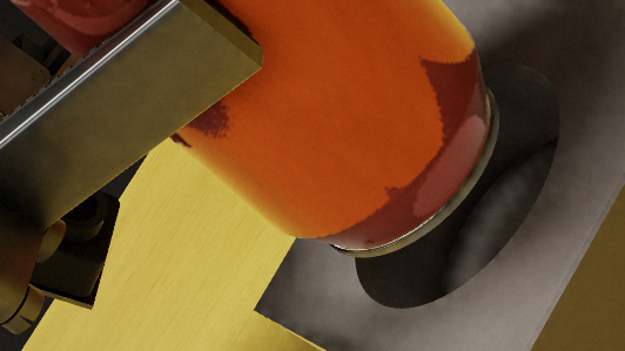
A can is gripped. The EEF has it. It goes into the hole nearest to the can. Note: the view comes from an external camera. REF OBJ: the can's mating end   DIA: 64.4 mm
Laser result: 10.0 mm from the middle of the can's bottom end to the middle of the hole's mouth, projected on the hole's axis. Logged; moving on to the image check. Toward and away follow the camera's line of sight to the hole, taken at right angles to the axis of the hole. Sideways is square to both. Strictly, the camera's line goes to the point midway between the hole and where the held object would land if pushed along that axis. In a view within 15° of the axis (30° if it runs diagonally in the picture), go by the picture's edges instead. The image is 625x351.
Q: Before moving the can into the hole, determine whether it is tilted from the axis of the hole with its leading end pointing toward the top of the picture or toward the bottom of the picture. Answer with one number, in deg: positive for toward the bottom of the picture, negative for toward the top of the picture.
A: 7

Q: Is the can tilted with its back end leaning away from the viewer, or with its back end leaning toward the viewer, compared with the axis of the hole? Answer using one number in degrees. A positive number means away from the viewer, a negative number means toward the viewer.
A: -4

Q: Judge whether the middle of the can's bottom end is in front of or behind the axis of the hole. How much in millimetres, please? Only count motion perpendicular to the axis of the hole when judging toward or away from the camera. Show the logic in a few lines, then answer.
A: Leading end at (407, 165), hole at (451, 183)
Gap along the axis ≈ 10.0 mm
Pushed straight in, it lands at (436, 186)
Its miss has a component of 10.2 px away from the viewer
Scale that way ≈ 2.15 px/mm
Offset = 10.2 / 2.15 = 4.7 mm
Final answer: Behind, 4.7 mm

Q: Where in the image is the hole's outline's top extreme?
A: (534, 69)

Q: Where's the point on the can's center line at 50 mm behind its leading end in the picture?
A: (272, 33)

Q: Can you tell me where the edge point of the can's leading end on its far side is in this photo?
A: (361, 131)

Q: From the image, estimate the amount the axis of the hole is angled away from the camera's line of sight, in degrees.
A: 58°

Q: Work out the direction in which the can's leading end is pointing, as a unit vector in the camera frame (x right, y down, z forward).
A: [0.62, 0.57, 0.54]

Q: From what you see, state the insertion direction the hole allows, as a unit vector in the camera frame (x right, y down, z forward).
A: [0.73, 0.49, 0.47]

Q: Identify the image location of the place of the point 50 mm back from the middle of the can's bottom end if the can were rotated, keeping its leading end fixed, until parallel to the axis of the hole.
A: (249, 52)

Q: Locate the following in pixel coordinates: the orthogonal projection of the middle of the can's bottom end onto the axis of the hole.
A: (422, 162)
